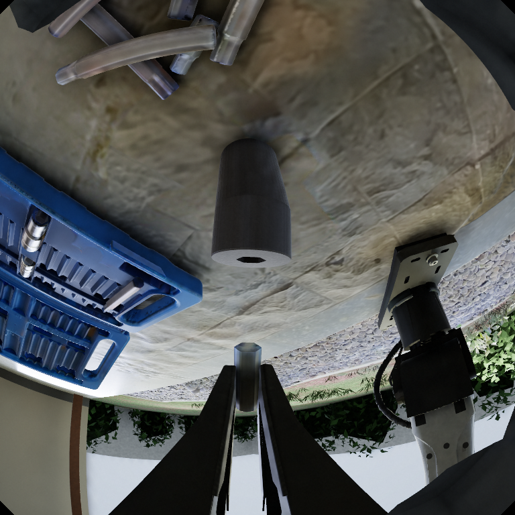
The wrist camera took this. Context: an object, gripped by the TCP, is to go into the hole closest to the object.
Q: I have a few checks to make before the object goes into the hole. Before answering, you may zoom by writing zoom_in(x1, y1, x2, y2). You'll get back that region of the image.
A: zoom_in(130, 200, 350, 420)
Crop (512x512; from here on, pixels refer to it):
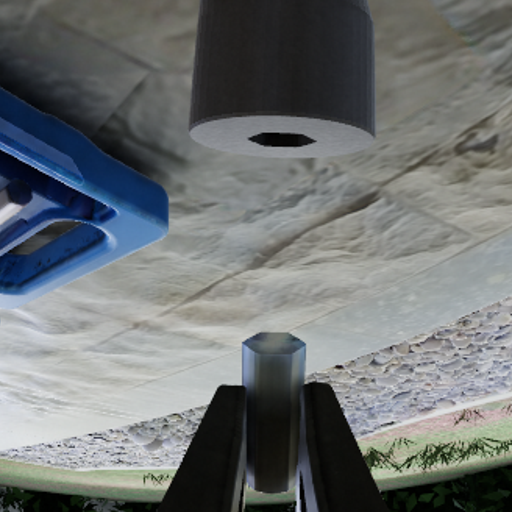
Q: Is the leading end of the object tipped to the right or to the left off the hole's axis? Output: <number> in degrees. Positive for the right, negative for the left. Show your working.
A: Leading end at (274, 340)
20 mm back along its center line: (272, 438)
If it were straight, that would be at (271, 449)
The difference has a component of 0.8 px to the right
At about 5.62 px/mm, that's 0.8 / 5.62 = 0.1 mm
Its back end leans asin(0.1 / 20) = 0° that way
Answer: 0
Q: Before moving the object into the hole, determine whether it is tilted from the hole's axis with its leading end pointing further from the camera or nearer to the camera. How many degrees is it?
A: Nearer, 14°
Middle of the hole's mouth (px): (281, 140)
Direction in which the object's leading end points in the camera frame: [0.03, -1.00, 0.00]
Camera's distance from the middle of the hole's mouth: 9.9 cm
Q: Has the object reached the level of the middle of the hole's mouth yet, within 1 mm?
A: No
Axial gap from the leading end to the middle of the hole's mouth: 34.8 mm
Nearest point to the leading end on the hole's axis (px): (275, 341)
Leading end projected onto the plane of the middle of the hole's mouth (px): (280, 142)
